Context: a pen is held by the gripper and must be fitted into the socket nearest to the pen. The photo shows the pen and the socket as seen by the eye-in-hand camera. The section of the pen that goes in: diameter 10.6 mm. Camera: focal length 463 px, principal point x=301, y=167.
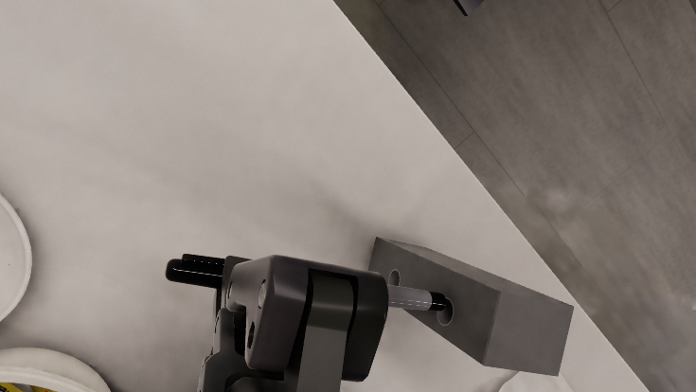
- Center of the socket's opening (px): x=444, y=311
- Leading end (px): x=441, y=302
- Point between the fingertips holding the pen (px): x=244, y=279
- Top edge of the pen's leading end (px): x=441, y=293
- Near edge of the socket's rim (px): x=452, y=312
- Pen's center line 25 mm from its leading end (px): x=399, y=297
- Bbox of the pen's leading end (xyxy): [435, 293, 447, 311]
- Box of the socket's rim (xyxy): [437, 298, 452, 324]
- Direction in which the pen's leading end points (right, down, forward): [0.92, 0.20, 0.34]
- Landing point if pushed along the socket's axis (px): x=443, y=302
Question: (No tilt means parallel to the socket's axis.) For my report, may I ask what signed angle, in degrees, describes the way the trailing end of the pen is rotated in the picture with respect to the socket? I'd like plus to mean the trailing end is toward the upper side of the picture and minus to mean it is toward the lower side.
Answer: -3°
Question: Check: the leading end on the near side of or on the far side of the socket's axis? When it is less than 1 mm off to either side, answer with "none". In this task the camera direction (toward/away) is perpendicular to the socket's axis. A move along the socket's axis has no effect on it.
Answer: Far side
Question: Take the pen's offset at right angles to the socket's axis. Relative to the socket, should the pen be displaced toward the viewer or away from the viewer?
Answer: Toward the viewer
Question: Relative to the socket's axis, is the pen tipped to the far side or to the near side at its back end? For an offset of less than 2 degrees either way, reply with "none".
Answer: Near side
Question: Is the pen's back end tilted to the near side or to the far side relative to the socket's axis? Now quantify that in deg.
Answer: 3 degrees to the near side
